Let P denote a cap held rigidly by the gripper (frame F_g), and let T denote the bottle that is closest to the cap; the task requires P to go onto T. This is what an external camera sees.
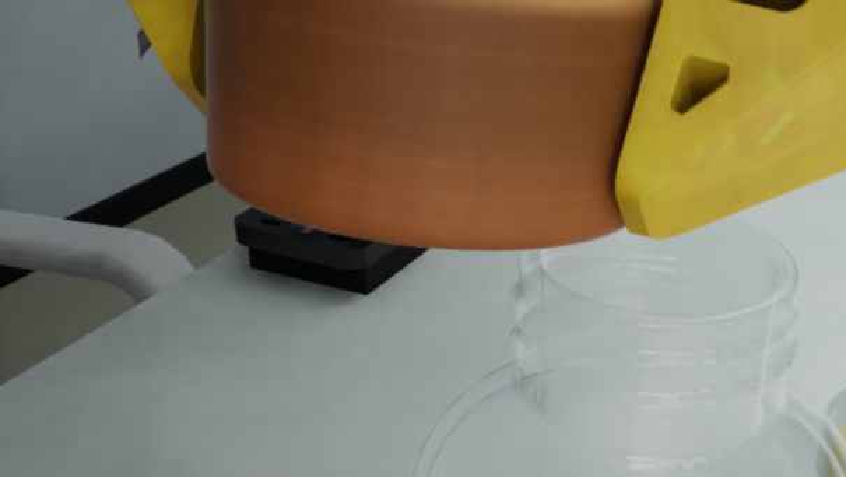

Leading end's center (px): [432, 186]
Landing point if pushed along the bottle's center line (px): [433, 254]
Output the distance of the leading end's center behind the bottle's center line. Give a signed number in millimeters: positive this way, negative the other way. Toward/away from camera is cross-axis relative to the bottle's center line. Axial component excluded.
-3
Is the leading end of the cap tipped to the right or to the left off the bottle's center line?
Left
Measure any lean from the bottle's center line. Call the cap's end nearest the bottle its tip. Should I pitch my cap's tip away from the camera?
Yes.
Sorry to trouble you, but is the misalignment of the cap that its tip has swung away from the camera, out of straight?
No
